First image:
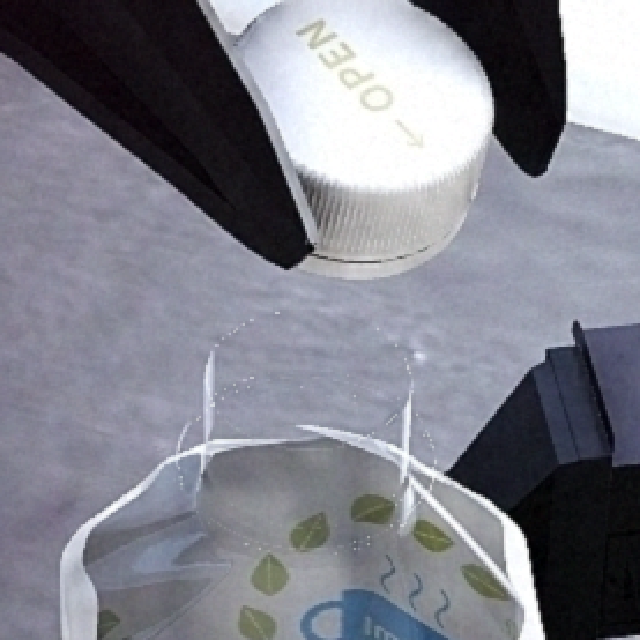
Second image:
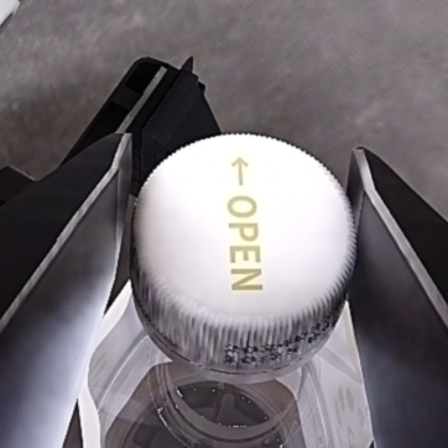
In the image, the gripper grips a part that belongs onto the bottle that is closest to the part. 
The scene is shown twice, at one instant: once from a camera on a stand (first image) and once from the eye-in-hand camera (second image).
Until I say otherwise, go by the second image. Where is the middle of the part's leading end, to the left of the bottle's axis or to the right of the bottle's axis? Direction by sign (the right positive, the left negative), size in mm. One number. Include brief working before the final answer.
Lower end at (237, 280), bottle at (238, 347)
Gap along the axis ≈ 31.9 mm
Pushed straight on, it lands at (227, 333)
Its miss has a component of 10.8 px to the left
Scale that way ≈ 5.91 px/mm
Offset = 10.8 / 5.91 = 1.8 mm
So: -1.8

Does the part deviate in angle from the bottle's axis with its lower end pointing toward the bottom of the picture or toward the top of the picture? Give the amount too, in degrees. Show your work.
Lower end at (237, 280)
10 mm back along its center line: (242, 241)
If it were straight, that would be at (241, 258)
The difference has a component of 17.5 px toward the top of the picture
At about 7.41 px/mm, that's 17.5 / 7.41 = 2.4 mm
Its top leans asin(2.4 / 10) = 14° that way, so its lower end points toward the bottom of the picture
So: down, 14°

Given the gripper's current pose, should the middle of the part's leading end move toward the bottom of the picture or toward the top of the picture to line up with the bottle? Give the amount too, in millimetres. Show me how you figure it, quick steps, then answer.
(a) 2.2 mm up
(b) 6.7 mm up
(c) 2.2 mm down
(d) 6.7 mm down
Lower end at (237, 280), bottle at (238, 347)
Gap along the axis ≈ 31.9 mm
Pushed straight on, it lands at (227, 333)
Its miss has a component of 13.8 px toward the top of the picture
Scale that way ≈ 6.18 px/mm
Offset = 13.8 / 6.18 = 2.2 mm
So: c

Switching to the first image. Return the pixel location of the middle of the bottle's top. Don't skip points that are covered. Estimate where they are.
(308, 377)

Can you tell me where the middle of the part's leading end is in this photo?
(340, 173)

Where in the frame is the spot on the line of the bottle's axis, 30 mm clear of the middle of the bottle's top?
(314, 182)

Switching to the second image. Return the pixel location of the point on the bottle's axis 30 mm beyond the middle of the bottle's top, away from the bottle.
(249, 300)

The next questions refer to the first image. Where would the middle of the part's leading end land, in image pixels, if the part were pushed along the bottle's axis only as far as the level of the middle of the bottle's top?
(332, 381)
